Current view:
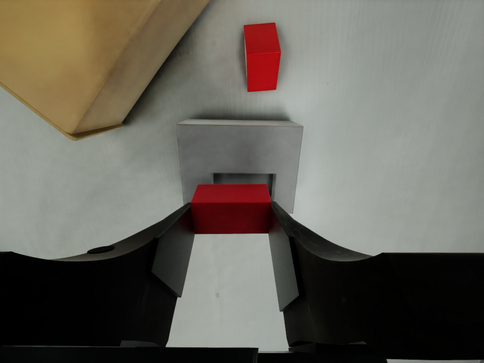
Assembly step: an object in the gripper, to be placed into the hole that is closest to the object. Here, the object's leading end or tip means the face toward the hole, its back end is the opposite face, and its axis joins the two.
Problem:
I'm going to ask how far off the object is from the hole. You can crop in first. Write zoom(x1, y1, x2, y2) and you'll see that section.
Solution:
zoom(140, 130, 310, 300)
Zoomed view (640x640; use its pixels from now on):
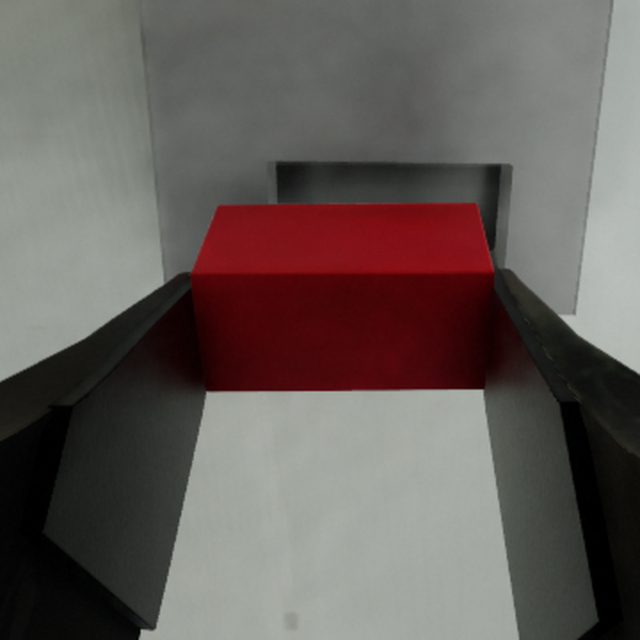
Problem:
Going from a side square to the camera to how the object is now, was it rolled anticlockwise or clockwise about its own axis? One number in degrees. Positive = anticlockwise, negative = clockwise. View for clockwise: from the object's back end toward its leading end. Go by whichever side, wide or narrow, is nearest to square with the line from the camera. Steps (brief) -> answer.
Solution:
Across its leading end, its midline runs from (222, 259) to (474, 256)
Square to the camera, that would run from (222, 250) to (474, 265)
So it's rolled about 5° anticlockwise
=> +5
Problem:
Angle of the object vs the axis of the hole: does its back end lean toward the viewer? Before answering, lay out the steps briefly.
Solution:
If it were straight, the object would be seen about 26° from end-on
It's seen about 31° from end-on
Its back end leans 31 - 26 = 5° away from the viewer, so its leading end points toward the viewer
=> no
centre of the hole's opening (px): (389, 222)
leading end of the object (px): (348, 257)
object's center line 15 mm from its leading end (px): (346, 300)
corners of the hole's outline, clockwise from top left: (266, 160), (513, 164), (503, 279), (271, 276)
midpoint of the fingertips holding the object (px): (345, 260)
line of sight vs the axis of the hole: 24 degrees
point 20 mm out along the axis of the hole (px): (390, 262)
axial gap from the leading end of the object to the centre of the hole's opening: 19.4 mm
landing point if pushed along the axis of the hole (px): (351, 219)
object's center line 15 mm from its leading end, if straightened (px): (346, 294)
